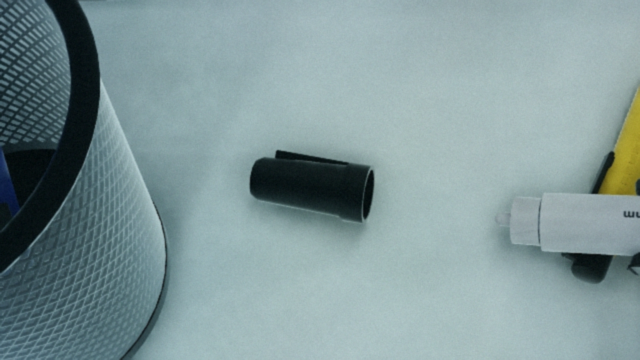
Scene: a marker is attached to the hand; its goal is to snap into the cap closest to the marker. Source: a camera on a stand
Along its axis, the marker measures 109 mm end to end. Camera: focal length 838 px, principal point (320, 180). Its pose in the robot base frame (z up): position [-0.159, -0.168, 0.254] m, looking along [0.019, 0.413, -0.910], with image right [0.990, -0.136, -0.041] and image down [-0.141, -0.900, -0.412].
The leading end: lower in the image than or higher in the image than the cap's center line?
Lower
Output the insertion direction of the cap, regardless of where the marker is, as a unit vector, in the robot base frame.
[-0.93, 0.35, -0.11]
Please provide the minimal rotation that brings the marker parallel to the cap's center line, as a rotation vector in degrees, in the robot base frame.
[4, 10, -2]
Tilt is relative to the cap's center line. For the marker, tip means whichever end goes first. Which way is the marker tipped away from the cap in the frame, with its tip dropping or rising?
dropping
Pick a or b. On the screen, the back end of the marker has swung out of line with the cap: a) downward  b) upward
b
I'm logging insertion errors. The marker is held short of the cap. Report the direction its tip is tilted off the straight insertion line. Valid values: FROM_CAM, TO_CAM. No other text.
FROM_CAM
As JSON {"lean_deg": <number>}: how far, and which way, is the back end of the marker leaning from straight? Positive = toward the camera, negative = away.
{"lean_deg": 9.6}
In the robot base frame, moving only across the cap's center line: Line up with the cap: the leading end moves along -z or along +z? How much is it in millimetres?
5 mm +z
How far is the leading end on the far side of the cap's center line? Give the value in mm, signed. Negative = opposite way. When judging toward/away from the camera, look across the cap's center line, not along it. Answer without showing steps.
+5
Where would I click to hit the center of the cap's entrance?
(368, 194)
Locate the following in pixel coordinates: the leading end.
(494, 218)
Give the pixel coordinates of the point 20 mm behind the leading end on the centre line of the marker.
(570, 221)
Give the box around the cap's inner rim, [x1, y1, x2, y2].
[362, 169, 373, 219]
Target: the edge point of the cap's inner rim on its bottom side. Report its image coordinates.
(364, 219)
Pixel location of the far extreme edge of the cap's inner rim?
(372, 195)
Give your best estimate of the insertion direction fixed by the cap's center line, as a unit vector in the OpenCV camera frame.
[-0.96, -0.14, 0.22]
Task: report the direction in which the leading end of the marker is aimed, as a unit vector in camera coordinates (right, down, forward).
[-0.92, -0.02, 0.38]
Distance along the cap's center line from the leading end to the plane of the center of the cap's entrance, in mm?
35 mm
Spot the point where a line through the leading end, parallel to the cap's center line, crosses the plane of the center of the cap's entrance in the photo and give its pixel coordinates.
(370, 200)
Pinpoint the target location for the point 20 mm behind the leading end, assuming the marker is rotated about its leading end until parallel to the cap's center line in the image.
(570, 229)
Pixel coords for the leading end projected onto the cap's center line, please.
(495, 213)
